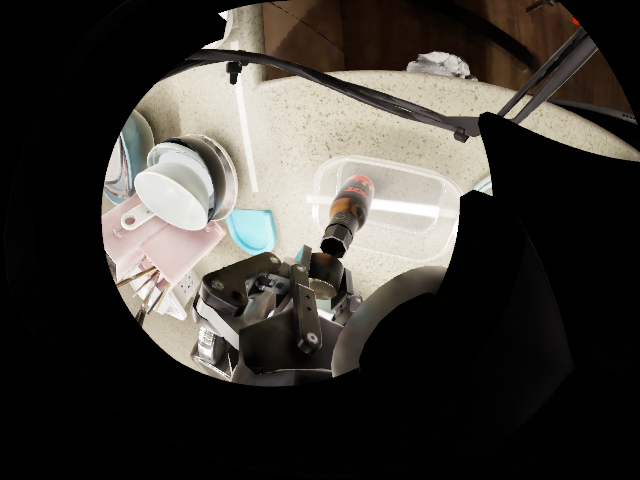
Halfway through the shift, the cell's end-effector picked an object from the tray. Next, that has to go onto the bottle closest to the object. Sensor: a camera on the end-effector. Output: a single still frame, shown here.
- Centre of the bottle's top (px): (332, 248)
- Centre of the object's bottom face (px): (324, 265)
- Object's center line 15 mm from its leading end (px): (319, 279)
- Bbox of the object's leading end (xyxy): [305, 251, 343, 276]
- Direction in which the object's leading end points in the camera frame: [0.27, -0.72, 0.64]
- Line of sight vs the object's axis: 55.6°
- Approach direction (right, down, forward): [0.31, -0.55, 0.78]
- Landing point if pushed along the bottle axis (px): (332, 246)
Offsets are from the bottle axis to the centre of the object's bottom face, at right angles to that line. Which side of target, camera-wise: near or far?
Near.
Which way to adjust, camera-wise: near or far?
Far.
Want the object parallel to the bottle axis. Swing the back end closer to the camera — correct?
Yes
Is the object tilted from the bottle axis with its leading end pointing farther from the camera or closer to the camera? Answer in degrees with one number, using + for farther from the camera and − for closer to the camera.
-11.5
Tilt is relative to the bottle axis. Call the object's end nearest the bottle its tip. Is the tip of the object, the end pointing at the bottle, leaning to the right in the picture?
No
